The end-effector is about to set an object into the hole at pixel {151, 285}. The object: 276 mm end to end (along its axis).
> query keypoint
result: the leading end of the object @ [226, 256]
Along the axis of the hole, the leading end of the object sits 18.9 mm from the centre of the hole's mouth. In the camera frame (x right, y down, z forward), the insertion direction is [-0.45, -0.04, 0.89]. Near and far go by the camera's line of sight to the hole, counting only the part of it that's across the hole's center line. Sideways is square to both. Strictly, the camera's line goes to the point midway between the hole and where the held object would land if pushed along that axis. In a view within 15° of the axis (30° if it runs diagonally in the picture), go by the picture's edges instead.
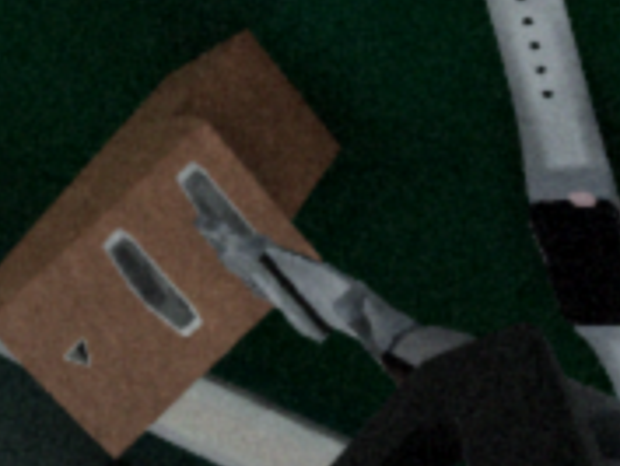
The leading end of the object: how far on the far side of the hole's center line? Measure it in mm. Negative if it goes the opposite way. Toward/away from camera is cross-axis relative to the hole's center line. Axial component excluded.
5.0

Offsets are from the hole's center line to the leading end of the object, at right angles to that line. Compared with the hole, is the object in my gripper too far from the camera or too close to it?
It's too far from the camera.

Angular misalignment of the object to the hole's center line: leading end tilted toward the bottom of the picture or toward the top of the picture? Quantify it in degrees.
Up, 1°

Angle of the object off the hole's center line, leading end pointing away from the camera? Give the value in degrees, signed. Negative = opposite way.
-2

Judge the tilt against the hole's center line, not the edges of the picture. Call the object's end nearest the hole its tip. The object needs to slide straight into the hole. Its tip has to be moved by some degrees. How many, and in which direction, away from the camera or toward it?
2 degrees, away from the camera.
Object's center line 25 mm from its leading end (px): [269, 278]
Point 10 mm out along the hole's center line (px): [162, 293]
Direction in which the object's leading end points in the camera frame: [-0.46, -0.07, 0.88]
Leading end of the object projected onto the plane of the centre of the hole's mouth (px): [200, 244]
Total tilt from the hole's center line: 2°
